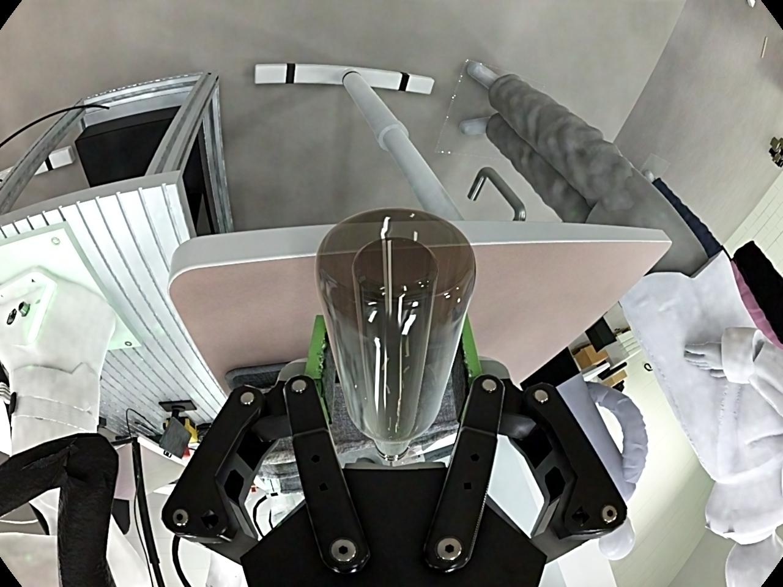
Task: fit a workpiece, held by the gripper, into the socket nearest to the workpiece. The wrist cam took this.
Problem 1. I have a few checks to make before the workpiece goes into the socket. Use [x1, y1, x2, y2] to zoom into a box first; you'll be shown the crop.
[350, 390, 540, 580]
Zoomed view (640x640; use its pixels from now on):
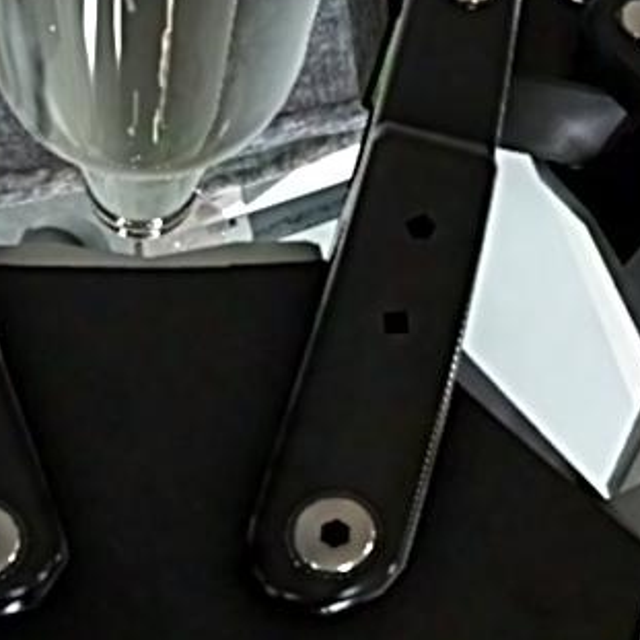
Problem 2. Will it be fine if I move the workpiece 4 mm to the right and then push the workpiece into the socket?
Not yet. Swing the workpiece's tail end 13° to the right and 6° toward the bottom of the picture, pivoting on its leading end. Then make that move, and slide it straight in.
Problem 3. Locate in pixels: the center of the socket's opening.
(64, 258)
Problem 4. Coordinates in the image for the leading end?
(142, 191)
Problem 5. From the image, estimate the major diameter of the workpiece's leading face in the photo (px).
107
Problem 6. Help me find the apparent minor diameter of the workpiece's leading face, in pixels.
98
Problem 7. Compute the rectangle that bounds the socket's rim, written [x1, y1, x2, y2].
[16, 212, 112, 305]
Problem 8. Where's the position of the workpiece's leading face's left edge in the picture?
(88, 192)
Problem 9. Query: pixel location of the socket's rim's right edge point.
(112, 261)
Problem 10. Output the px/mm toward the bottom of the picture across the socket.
2.8
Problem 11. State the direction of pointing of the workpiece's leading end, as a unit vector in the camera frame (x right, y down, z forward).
[0.00, 0.70, 0.72]
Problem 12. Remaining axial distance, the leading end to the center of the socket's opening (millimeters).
Can't tell exactly when looking along the axis: roughly 99 to 139 mm. A side view would settle it.
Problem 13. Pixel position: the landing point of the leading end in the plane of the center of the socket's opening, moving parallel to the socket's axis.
(52, 258)
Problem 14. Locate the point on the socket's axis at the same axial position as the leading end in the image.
(159, 192)
